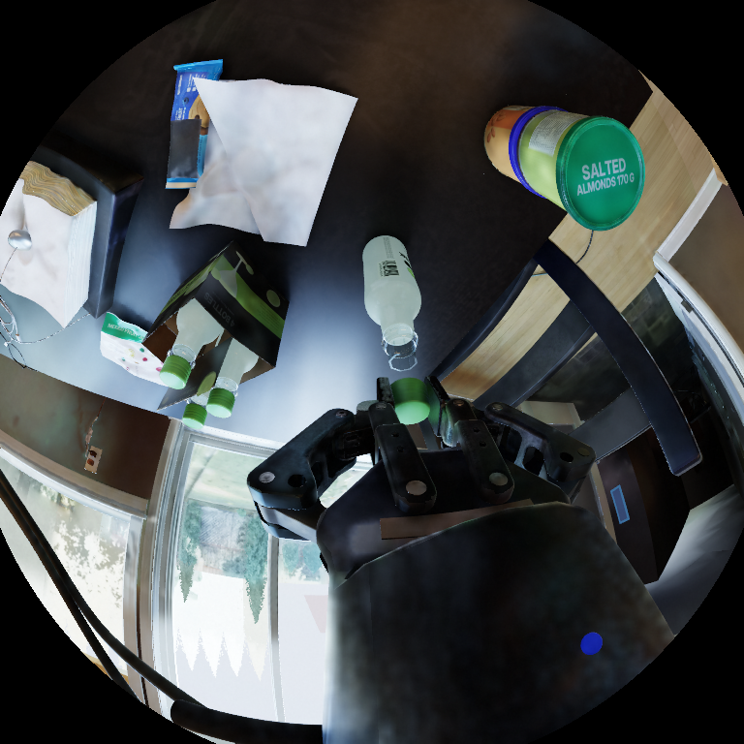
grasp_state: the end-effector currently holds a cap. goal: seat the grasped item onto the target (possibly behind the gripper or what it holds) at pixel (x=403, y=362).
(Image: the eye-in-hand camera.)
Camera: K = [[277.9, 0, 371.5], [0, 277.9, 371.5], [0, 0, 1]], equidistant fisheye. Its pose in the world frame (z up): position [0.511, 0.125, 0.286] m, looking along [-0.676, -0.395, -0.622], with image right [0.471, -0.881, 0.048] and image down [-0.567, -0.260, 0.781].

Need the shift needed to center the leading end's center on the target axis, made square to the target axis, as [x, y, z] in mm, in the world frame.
[-2.2, -2.5, 0.0]

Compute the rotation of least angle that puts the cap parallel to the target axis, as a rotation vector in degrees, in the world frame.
[3, -5, 0]

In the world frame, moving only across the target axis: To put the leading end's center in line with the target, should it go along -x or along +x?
-x

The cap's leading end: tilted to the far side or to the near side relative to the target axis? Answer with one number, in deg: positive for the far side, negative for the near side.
5.7

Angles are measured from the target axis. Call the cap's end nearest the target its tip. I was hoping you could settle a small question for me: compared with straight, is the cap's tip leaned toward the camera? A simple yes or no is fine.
No

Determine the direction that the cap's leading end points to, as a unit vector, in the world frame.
[-0.08, -0.06, -0.99]

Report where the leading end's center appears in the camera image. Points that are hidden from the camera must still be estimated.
x=406, y=390

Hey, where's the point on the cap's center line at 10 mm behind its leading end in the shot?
x=408, y=403

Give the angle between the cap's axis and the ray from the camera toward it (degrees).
50.4

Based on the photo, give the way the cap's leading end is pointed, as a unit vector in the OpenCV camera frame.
[-0.04, -0.72, 0.70]

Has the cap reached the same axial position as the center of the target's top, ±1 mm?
No

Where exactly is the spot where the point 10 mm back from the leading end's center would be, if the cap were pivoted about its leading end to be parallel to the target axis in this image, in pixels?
x=408, y=404

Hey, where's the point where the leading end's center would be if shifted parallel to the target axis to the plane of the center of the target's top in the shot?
x=402, y=359

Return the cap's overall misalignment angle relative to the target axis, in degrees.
5.7
